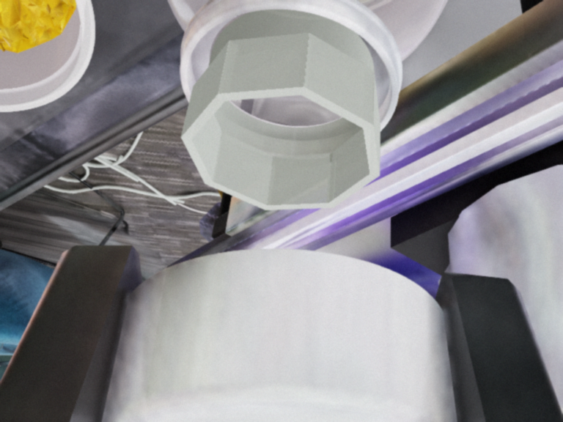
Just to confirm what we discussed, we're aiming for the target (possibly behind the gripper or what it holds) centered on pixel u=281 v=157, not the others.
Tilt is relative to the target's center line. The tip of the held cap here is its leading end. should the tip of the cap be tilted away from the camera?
no
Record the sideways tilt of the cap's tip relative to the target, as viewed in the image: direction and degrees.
Left, 4°
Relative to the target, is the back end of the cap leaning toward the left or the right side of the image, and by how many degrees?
Toward the right side, 4 degrees
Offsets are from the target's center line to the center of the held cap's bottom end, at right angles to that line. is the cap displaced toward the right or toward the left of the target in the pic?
toward the right
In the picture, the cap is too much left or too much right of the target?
Too much right
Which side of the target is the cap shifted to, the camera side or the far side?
The camera side, 7.0 mm.
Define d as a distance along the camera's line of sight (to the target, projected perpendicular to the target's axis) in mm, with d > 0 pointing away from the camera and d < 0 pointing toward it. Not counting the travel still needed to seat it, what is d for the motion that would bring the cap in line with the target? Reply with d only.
7.0
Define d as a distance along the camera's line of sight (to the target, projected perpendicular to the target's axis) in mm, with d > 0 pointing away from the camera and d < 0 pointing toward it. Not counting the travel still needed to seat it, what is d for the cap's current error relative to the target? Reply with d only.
-7.0
